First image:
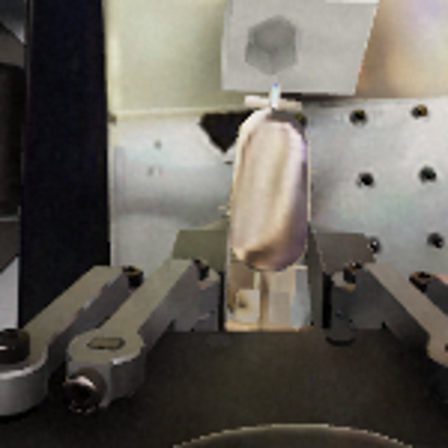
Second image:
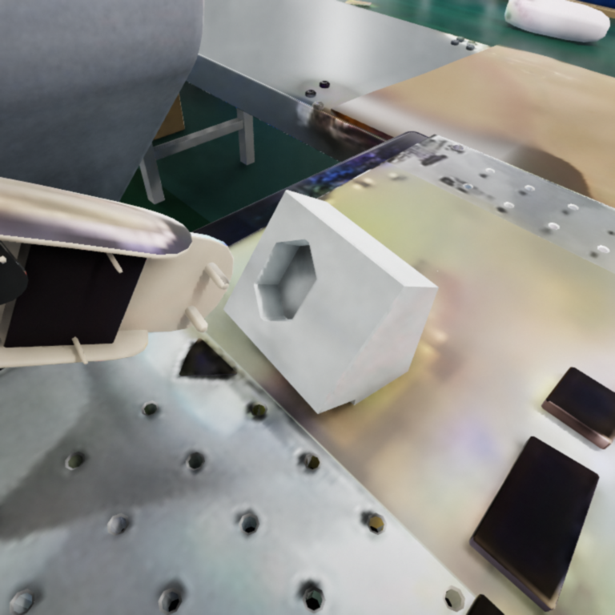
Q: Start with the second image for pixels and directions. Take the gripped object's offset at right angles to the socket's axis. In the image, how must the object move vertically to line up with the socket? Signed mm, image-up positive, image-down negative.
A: +2.3 mm
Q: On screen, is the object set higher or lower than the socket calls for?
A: lower
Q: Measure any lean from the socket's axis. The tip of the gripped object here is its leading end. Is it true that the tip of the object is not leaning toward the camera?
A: No
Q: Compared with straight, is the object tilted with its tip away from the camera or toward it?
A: It's tilted with its tip toward the camera.
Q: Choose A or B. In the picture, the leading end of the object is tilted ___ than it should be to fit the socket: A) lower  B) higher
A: A
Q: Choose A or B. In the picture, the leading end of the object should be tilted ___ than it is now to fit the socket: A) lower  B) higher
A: B
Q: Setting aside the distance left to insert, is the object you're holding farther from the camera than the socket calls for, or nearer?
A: Farther
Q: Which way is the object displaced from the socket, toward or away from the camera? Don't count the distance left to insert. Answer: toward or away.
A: away
